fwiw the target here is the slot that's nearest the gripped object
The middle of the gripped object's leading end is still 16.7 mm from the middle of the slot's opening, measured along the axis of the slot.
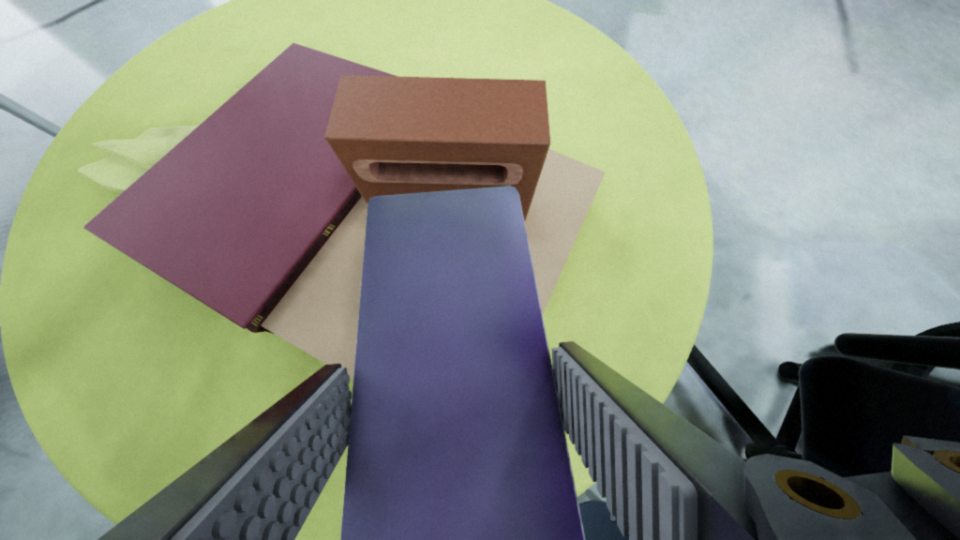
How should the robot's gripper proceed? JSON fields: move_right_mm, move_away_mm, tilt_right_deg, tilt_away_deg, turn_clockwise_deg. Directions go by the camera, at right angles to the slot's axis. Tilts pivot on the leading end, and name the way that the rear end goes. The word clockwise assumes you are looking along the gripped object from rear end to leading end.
{"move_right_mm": -3.2, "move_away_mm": 6.9, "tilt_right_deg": -6, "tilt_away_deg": 6, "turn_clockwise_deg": 0}
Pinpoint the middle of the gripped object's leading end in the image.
(444, 196)
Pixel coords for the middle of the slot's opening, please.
(439, 173)
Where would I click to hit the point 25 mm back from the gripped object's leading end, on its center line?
(447, 246)
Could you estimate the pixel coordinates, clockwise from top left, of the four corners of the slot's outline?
(365, 161), (509, 165), (506, 183), (374, 180)
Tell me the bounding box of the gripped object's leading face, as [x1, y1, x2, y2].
[373, 183, 515, 207]
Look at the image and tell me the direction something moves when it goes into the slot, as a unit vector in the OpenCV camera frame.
[0.02, -0.94, 0.34]
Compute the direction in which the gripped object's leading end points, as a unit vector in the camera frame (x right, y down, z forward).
[-0.10, -0.90, 0.42]
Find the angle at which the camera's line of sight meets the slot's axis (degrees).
52.0°
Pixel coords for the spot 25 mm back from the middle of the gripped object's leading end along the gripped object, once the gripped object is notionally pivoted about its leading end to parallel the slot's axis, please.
(440, 249)
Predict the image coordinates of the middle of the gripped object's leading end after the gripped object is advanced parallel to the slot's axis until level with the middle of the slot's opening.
(446, 164)
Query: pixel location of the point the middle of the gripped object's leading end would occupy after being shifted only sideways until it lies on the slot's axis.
(436, 204)
